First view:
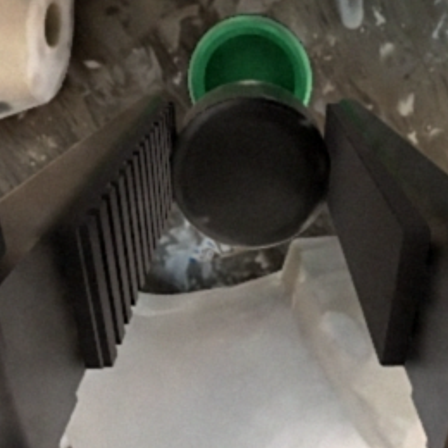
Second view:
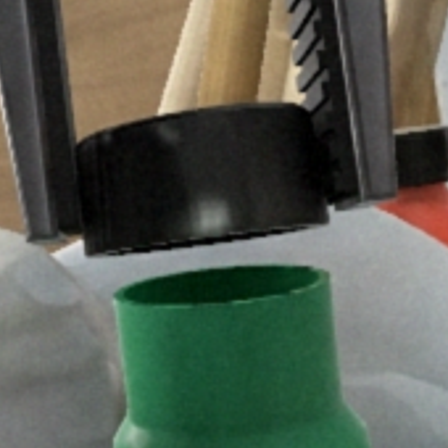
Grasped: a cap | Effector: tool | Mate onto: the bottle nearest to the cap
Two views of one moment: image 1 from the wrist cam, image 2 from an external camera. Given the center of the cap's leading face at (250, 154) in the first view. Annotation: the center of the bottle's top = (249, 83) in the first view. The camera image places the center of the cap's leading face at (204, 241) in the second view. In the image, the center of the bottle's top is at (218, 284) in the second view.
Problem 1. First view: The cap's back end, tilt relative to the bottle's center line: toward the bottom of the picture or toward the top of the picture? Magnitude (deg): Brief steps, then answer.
Leading end at (250, 154)
10 mm back along its center line: (250, 168)
If it were straight, that would be at (249, 161)
The difference has a component of 7.8 px toward the bottom of the picture
At about 4.38 px/mm, that's 7.8 / 4.38 = 1.8 mm
Its back end leans asin(1.8 / 10) = 10° that way, so its leading end points toward the top of the picture
=> 10° down
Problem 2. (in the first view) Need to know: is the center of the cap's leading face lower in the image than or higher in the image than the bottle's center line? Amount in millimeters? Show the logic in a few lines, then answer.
Leading end at (250, 154), bottle at (249, 83)
Gap along the axis ≈ 3.6 mm
Pushed straight on, it lands at (250, 151)
Its miss has a component of 68.2 px toward the bottom of the picture
Scale that way ≈ 4.11 px/mm
Offset = 68.2 / 4.11 = 16.6 mm
=> 16.6 mm lower
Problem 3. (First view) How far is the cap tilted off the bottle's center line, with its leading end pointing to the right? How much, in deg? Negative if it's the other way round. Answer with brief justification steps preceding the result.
Leading end at (250, 154)
10 mm back along its center line: (250, 168)
If it were straight, that would be at (249, 161)
The difference has a component of 0.6 px to the right
At about 4.42 px/mm, that's 0.6 / 4.42 = 0.1 mm
Its back end leans asin(0.1 / 10) = 1° that way, so its leading end points to the left
=> -1
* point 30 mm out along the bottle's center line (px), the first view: (248, 85)
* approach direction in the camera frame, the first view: [-0.05, -0.30, 0.95]
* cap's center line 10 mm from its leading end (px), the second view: (194, 176)
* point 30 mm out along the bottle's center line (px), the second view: (193, 60)
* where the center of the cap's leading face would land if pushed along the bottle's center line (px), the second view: (207, 265)
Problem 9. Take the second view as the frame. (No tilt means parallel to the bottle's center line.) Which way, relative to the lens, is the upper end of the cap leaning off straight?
Away from the lens
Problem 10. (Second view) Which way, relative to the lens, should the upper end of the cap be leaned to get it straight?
Toward the lens
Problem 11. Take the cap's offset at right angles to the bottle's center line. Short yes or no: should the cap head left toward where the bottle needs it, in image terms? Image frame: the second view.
No
